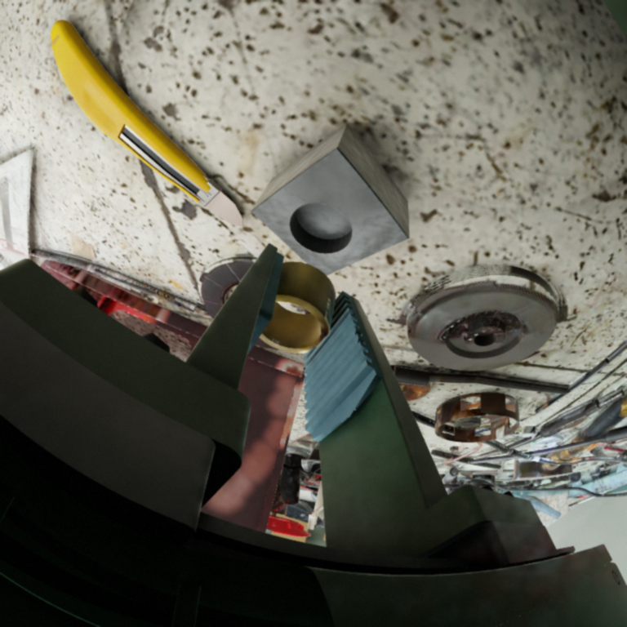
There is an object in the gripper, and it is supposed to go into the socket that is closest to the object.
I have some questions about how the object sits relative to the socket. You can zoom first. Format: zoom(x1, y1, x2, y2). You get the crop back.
zoom(210, 160, 400, 350)
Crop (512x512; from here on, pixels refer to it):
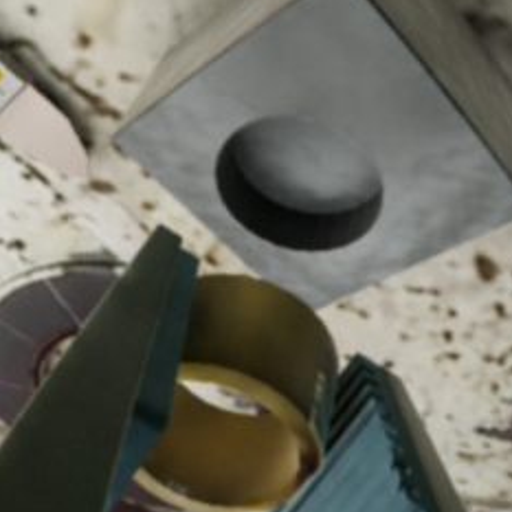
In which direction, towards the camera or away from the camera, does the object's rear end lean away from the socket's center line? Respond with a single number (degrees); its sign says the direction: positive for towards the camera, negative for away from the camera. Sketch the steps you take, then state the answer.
If it were straight, the object would be seen about 51° from end-on
It's seen about 41° from end-on
Its rear end leans 51 - 41 = 10° towards the camera, so its leading end points away from the camera
Answer: 10
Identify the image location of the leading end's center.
(240, 356)
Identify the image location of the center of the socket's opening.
(298, 187)
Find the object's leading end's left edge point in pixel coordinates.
(145, 326)
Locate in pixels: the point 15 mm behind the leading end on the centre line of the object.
(214, 436)
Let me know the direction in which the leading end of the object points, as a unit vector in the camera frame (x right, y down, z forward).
[0.17, -0.68, 0.71]
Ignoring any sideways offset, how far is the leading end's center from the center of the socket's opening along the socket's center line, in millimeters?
36.6 mm
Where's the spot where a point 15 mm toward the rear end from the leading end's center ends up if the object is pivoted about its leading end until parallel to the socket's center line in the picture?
(211, 449)
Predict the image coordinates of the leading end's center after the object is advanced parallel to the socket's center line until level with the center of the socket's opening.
(294, 187)
